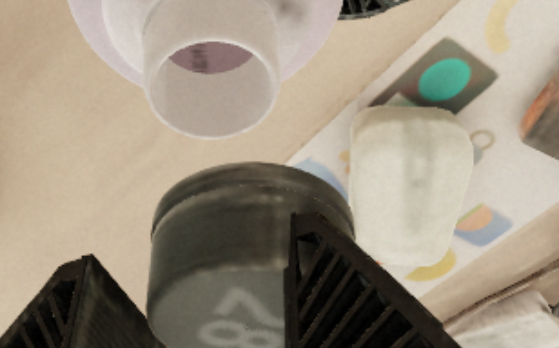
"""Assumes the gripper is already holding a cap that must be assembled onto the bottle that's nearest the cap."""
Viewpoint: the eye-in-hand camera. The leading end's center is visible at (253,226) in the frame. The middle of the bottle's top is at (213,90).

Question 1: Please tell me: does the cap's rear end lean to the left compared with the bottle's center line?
Yes
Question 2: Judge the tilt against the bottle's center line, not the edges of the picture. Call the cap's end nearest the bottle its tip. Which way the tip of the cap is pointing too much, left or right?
It points too much to the right.
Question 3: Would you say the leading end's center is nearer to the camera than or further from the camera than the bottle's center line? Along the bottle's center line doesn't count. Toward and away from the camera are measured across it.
Further
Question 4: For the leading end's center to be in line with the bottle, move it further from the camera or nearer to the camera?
Nearer
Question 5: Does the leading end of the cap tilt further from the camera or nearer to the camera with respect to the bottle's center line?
Nearer
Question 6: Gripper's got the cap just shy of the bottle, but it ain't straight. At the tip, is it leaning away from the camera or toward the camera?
Toward
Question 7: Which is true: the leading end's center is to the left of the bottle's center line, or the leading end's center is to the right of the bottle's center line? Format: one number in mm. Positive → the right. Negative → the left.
5.3
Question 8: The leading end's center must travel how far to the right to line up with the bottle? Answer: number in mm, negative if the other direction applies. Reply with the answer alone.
-5.3
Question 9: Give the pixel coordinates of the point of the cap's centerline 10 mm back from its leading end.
(252,281)
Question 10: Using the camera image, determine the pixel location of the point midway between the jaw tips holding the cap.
(254,269)
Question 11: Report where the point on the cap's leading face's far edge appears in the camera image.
(256,281)
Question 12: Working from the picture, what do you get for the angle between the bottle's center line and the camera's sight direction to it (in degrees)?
39
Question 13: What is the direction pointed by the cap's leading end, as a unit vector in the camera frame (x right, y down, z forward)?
[-0.01, -0.74, 0.67]
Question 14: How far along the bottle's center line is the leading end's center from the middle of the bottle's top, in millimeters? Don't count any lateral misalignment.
31.0 mm
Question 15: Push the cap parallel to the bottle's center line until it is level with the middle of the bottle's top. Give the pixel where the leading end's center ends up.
(242,98)
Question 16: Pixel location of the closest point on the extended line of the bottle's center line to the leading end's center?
(218,218)
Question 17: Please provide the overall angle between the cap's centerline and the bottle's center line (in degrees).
6
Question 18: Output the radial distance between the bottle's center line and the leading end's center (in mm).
5.7
